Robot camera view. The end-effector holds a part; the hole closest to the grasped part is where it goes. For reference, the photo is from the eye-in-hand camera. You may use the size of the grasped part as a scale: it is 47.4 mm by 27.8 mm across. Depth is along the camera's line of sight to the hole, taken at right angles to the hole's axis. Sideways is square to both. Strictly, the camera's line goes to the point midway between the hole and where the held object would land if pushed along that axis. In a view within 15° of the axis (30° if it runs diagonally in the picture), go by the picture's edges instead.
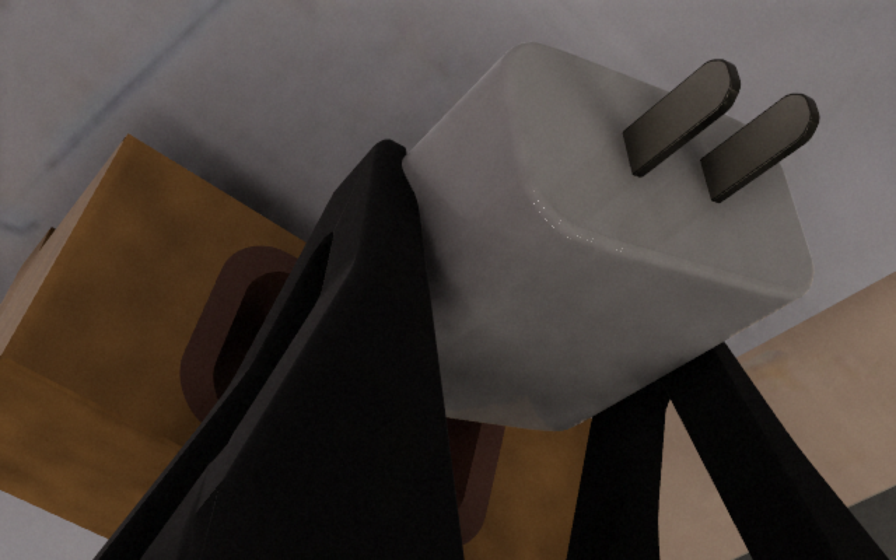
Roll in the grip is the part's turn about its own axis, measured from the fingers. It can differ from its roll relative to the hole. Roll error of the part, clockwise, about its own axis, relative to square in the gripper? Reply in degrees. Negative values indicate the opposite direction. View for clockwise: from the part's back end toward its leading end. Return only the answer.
-13
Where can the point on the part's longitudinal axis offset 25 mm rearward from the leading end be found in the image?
[550, 262]
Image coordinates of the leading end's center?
[448, 339]
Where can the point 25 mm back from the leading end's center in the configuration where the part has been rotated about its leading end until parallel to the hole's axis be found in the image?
[555, 276]
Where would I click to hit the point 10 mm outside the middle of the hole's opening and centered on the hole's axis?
[389, 377]
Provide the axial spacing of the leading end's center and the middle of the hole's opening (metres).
0.0268
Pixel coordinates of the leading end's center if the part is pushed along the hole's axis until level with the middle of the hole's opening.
[357, 393]
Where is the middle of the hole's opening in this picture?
[358, 396]
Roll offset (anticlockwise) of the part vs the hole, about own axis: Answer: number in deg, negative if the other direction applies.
20
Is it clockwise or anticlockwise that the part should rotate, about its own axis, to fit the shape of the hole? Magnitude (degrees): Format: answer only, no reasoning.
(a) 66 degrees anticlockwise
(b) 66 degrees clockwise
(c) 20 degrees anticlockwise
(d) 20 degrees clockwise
d
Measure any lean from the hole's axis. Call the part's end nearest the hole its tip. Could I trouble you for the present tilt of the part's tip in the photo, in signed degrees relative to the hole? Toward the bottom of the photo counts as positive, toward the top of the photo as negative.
+5°
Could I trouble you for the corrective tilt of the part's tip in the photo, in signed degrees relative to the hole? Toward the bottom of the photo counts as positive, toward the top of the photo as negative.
-5°
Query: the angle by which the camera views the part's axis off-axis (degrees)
44
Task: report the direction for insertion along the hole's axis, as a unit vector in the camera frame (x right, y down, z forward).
[-0.58, 0.38, 0.72]
